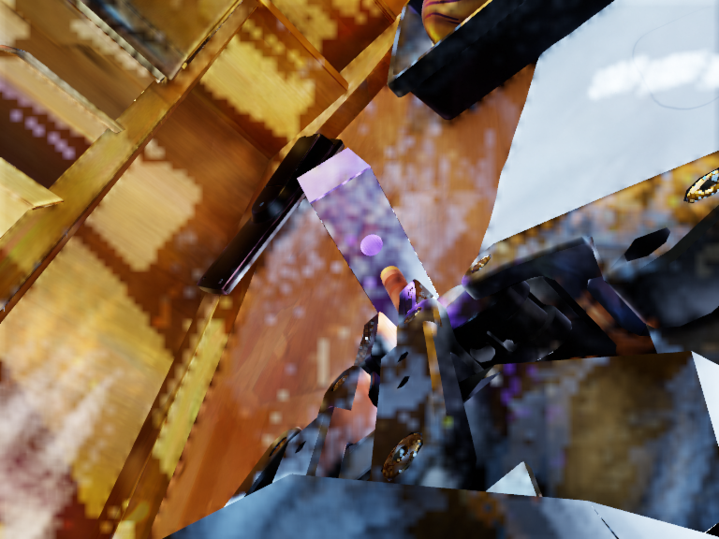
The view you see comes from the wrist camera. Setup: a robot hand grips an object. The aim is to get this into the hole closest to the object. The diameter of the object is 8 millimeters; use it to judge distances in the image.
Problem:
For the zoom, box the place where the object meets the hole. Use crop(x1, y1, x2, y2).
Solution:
crop(330, 200, 430, 300)
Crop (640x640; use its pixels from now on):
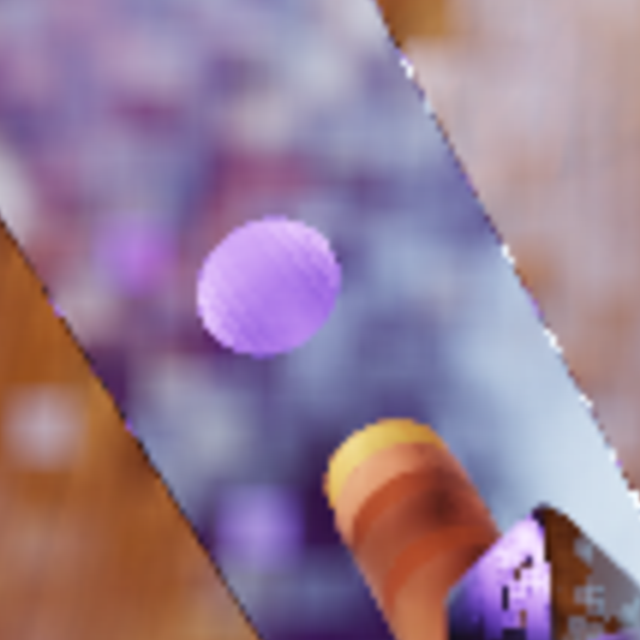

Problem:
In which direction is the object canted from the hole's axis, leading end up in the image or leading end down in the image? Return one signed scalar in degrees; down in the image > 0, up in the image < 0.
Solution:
-8.2

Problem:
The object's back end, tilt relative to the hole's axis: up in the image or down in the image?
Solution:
down

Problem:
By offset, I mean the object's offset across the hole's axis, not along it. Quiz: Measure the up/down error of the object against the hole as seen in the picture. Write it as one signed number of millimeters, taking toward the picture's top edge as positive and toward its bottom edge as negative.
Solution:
-6.8 mm

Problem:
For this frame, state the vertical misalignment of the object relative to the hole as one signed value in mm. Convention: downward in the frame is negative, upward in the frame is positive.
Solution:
-6.8 mm

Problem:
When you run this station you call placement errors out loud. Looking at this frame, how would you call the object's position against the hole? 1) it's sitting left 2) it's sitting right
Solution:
2

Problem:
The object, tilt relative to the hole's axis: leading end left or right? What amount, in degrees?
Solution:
left, 0.6 degrees

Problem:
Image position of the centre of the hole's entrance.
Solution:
[269, 287]

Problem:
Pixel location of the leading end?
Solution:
[386, 472]

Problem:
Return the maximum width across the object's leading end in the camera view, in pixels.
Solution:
130 px

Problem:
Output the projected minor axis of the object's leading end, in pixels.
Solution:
102 px

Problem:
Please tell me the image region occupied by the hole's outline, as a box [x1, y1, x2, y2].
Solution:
[198, 219, 339, 355]

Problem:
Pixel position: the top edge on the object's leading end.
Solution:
[391, 417]

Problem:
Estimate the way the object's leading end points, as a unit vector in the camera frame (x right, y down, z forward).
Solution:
[-0.24, -0.52, 0.82]

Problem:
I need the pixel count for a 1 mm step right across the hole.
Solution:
15.8

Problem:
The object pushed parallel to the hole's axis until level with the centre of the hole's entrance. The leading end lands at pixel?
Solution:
[323, 384]
